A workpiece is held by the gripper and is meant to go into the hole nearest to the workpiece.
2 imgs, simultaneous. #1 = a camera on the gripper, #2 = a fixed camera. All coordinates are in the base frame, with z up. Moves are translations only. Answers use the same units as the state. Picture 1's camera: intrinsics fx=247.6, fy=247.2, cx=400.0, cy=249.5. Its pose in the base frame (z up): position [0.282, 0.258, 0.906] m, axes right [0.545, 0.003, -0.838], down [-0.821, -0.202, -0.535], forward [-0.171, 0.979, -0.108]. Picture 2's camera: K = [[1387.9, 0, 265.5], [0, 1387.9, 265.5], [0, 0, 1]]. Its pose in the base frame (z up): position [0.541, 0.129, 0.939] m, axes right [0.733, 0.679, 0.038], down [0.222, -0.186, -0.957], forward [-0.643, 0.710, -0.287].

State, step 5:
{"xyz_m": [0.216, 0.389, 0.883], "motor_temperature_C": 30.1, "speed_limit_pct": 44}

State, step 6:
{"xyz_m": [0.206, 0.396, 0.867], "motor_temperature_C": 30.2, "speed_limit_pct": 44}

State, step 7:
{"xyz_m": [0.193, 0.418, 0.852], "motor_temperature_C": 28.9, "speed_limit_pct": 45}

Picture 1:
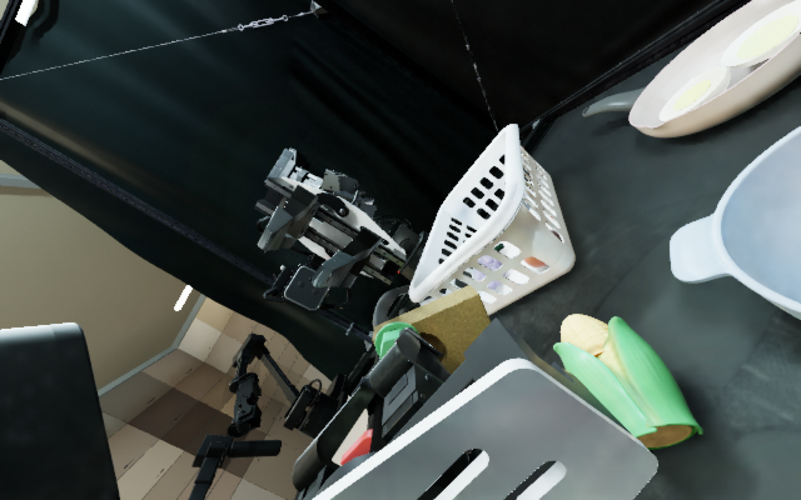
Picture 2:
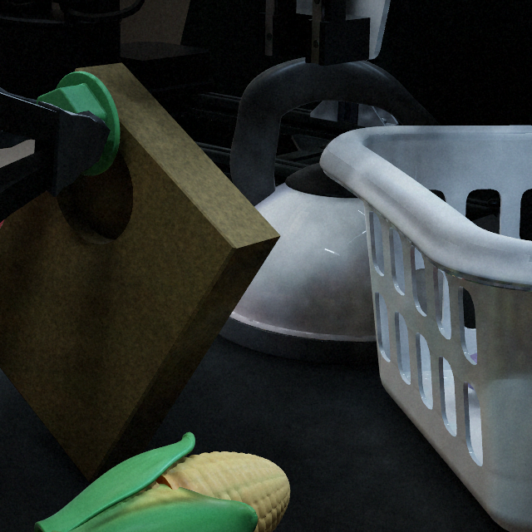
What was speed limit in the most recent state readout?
45%

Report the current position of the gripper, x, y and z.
[0.193, 0.418, 0.852]

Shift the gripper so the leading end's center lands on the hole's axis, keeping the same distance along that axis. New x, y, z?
[0.191, 0.418, 0.829]
